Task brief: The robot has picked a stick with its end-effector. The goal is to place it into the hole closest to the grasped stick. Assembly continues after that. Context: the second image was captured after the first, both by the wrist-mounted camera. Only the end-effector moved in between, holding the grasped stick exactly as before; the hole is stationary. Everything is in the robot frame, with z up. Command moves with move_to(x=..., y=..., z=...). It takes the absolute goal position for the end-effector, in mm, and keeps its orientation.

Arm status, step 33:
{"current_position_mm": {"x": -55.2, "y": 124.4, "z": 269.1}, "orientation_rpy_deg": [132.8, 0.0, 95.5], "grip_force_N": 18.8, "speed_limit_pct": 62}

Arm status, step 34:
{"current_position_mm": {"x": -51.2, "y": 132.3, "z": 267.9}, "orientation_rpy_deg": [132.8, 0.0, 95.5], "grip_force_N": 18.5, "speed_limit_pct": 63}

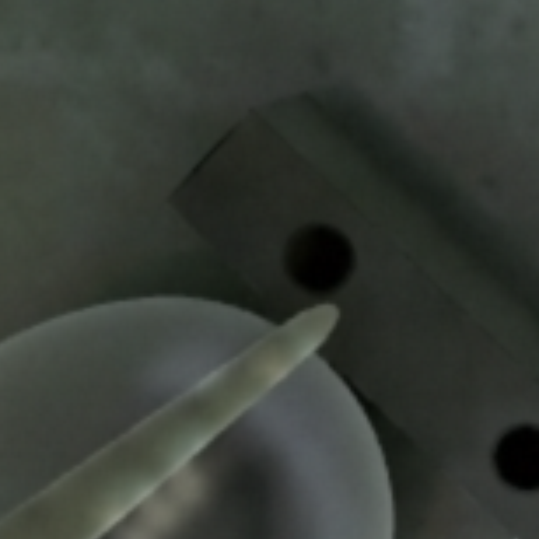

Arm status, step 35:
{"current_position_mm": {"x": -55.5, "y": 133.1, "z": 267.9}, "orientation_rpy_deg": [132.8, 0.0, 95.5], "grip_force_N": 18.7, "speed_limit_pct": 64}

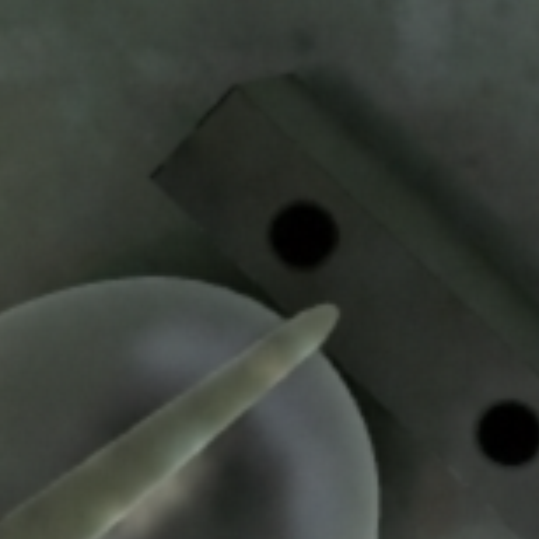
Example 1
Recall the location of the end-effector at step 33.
{"x": -55.2, "y": 124.4, "z": 269.1}
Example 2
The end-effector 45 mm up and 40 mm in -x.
move_to(x=-95.5, y=133.1, z=312.9)
